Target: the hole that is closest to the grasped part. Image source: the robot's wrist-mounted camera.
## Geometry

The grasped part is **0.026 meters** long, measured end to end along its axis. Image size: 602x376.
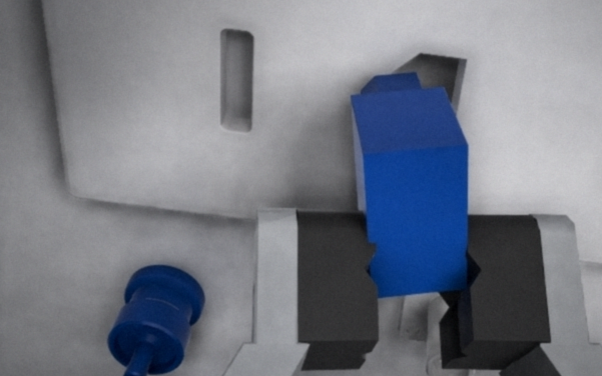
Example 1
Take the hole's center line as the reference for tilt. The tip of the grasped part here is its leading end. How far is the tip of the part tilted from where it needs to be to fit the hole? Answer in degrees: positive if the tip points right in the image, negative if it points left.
-10°
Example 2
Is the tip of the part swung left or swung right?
It's swung left.
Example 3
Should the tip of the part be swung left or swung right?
It should be swung right.
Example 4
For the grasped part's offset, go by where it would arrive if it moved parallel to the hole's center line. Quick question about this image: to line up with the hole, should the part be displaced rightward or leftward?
It should be displaced rightward.
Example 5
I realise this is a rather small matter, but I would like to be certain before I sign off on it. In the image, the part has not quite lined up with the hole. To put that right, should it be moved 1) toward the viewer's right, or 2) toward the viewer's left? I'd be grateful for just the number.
1
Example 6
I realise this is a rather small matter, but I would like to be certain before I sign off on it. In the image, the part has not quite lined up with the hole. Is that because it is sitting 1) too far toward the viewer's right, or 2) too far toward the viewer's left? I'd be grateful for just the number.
2
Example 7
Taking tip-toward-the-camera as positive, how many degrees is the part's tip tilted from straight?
-5 degrees
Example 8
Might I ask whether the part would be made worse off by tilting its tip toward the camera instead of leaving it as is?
No
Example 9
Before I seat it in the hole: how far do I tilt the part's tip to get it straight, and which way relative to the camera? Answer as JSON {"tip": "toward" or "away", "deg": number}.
{"tip": "toward", "deg": 5}
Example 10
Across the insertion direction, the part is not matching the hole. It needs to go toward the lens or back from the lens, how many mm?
Toward the lens, 1.6 mm.
